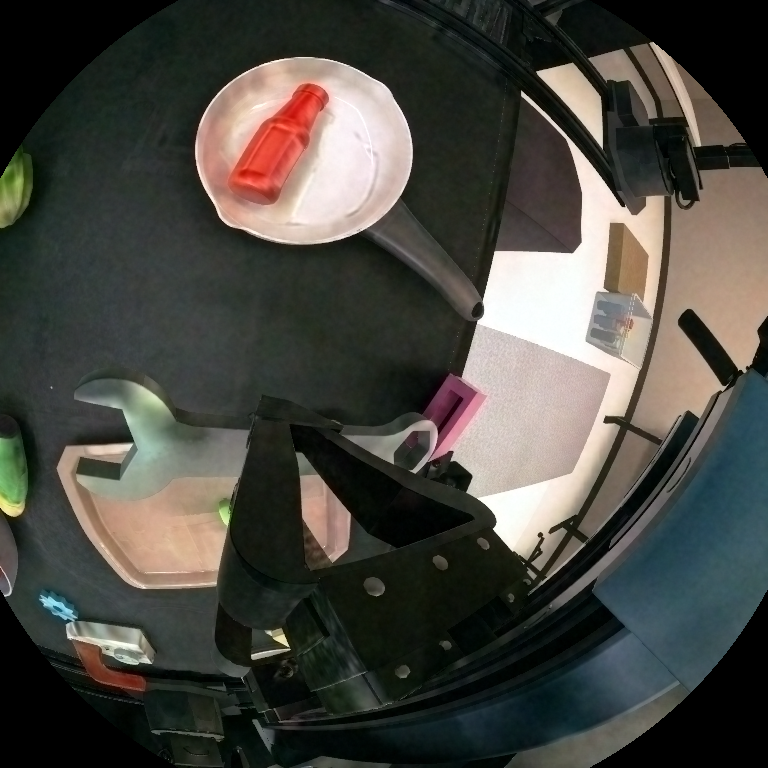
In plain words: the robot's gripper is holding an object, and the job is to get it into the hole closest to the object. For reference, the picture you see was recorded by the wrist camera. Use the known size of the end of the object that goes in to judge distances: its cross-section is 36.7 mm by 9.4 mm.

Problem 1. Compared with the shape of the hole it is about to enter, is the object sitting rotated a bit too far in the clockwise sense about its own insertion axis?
No
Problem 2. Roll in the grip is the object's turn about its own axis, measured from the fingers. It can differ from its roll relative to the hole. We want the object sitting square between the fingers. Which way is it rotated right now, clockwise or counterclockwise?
Right now it's rotated counterclockwise, by 10°.
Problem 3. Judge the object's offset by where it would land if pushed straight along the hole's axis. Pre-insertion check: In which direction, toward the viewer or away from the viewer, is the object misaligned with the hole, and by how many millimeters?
Away from the viewer, 5.7 mm
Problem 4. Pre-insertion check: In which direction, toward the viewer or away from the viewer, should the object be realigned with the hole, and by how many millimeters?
Toward the viewer, 5.7 mm
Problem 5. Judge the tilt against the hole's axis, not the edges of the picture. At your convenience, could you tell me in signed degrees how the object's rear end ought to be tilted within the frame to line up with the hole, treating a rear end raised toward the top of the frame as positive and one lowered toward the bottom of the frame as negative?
-8°
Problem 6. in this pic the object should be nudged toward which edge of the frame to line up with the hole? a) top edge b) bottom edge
a
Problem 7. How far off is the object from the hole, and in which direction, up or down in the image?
14.1 mm down
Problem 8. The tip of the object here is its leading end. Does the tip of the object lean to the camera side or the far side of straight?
It leans to the camera side, by 16°.
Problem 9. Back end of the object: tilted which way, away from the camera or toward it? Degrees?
Away from the camera, 16°
